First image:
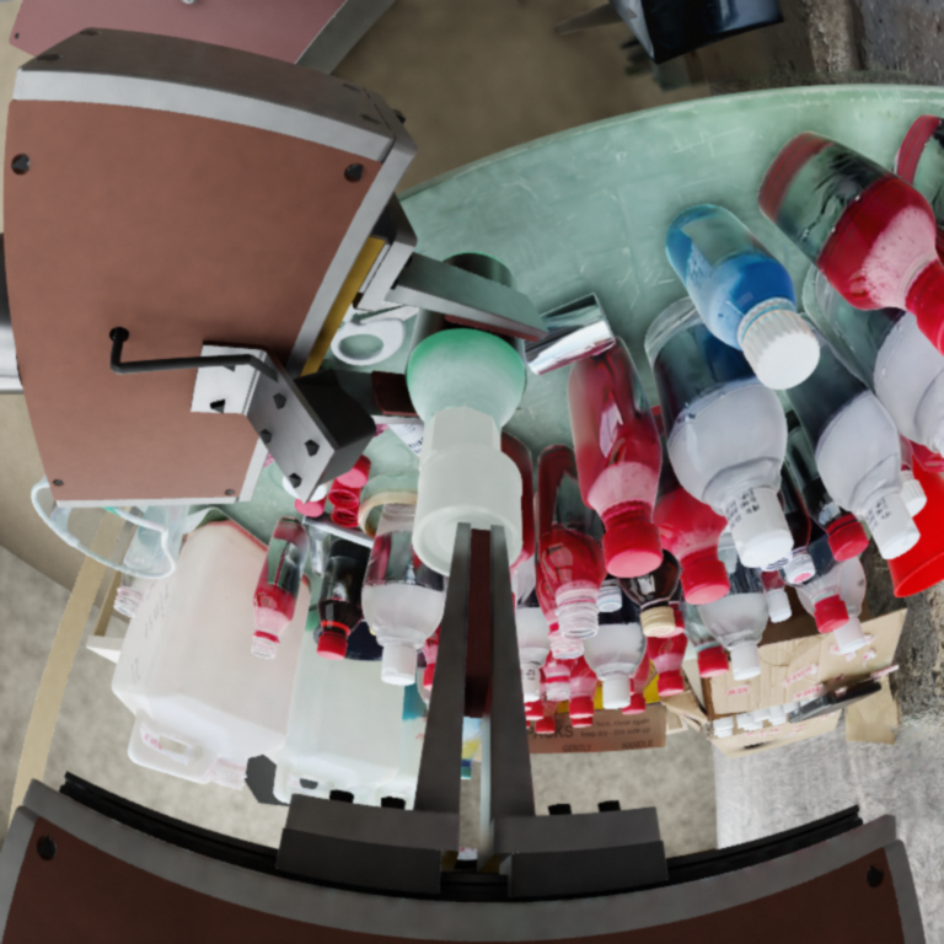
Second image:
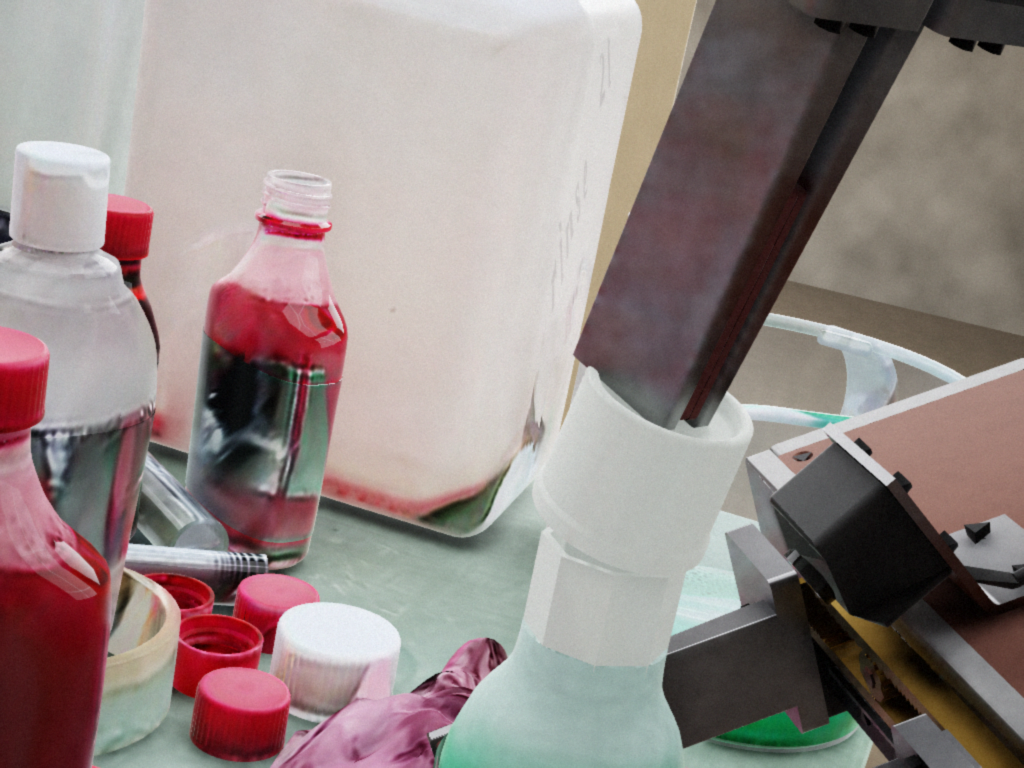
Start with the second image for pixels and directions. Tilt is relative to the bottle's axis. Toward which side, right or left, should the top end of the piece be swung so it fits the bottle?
left
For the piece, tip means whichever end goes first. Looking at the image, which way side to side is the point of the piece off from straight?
Left
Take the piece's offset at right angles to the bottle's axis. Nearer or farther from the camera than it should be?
nearer
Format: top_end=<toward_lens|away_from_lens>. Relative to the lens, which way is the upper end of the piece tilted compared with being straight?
top_end=toward_lens
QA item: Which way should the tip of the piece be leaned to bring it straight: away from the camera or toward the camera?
The tip should be leaned 7° toward the camera.
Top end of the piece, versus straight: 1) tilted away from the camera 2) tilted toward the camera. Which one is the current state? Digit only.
2
